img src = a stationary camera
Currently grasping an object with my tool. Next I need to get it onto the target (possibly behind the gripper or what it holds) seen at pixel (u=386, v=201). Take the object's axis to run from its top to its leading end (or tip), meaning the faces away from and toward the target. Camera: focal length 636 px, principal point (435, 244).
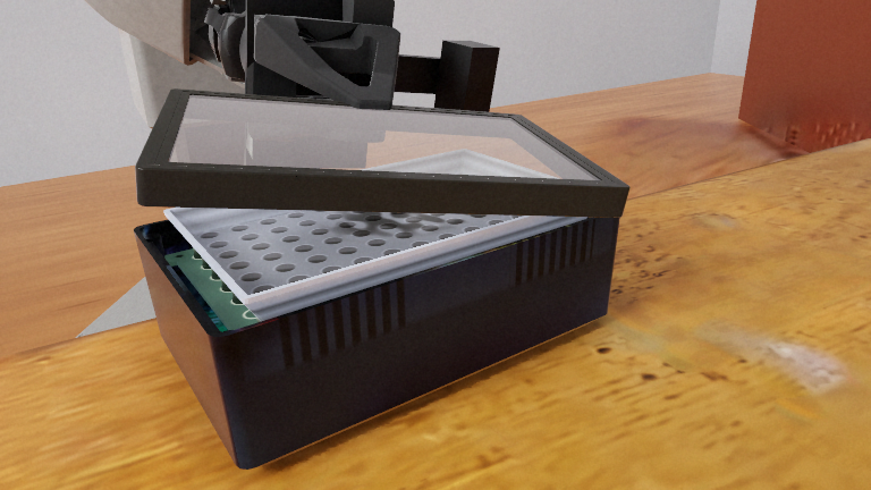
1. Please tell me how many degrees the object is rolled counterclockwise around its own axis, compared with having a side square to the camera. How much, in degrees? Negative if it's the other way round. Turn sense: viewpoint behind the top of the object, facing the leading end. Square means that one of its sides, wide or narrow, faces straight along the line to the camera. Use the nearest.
12
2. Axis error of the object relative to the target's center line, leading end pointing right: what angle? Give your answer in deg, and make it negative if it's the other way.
-9
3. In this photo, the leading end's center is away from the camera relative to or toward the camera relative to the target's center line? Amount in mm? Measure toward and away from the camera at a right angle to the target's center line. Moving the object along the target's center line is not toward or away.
away, 3 mm
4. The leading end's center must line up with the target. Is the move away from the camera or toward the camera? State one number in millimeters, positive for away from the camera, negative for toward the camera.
-3
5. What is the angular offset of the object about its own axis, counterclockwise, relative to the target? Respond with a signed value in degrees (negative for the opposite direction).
-19
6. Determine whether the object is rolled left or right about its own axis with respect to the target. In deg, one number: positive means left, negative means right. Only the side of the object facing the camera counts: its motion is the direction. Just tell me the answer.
19
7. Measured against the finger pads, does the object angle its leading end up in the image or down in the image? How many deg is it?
down, 90°
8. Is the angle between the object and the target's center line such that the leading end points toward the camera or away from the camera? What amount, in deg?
away, 2°
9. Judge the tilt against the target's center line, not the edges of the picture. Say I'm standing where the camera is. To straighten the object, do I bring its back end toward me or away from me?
Away
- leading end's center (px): (378, 162)
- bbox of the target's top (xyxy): [161, 148, 609, 300]
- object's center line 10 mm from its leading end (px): (381, 133)
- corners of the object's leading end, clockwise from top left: (171, 115), (516, 137), (625, 218), (135, 207)
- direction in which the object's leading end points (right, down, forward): [-0.13, 0.90, 0.40]
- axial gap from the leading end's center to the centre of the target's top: 13 mm
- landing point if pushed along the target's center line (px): (381, 199)
